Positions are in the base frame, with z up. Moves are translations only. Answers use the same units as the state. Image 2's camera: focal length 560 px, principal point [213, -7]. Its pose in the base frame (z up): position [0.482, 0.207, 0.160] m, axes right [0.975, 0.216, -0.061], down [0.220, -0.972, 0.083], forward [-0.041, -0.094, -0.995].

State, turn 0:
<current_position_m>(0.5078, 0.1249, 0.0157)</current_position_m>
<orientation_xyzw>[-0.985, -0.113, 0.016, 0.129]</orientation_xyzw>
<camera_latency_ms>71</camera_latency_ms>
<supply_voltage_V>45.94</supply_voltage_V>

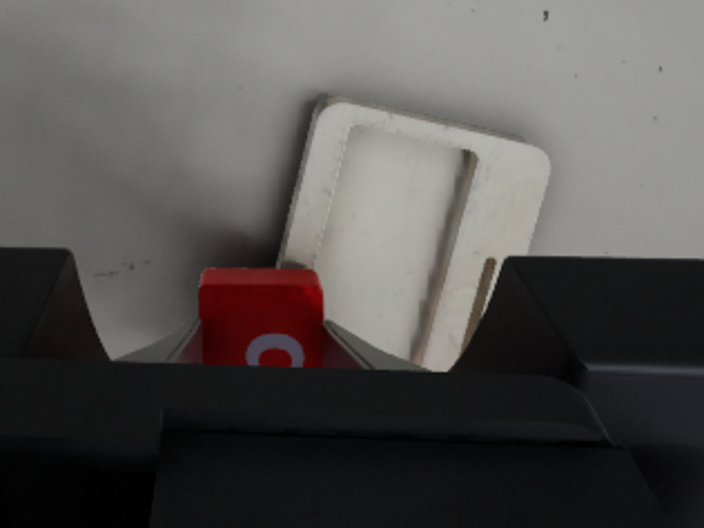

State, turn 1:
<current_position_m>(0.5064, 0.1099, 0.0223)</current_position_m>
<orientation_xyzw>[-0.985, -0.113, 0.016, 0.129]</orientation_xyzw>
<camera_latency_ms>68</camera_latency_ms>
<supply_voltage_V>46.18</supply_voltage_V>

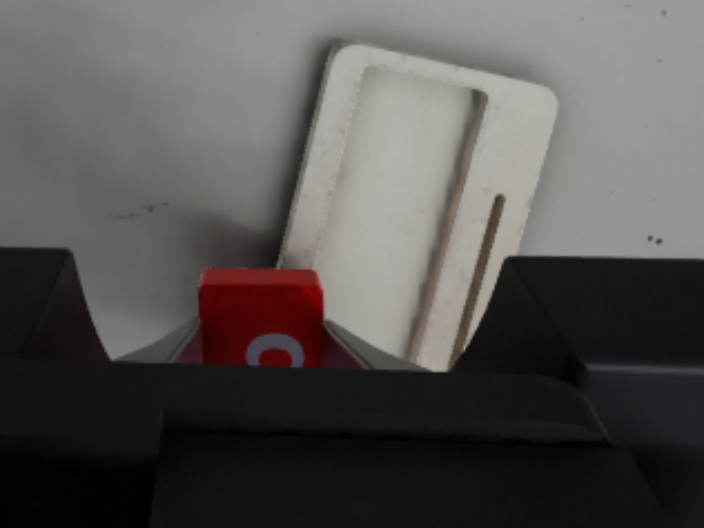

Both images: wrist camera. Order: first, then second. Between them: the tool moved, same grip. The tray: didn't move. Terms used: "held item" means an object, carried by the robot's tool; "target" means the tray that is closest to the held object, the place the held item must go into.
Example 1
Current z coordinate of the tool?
0.0223
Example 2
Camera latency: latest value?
68 ms
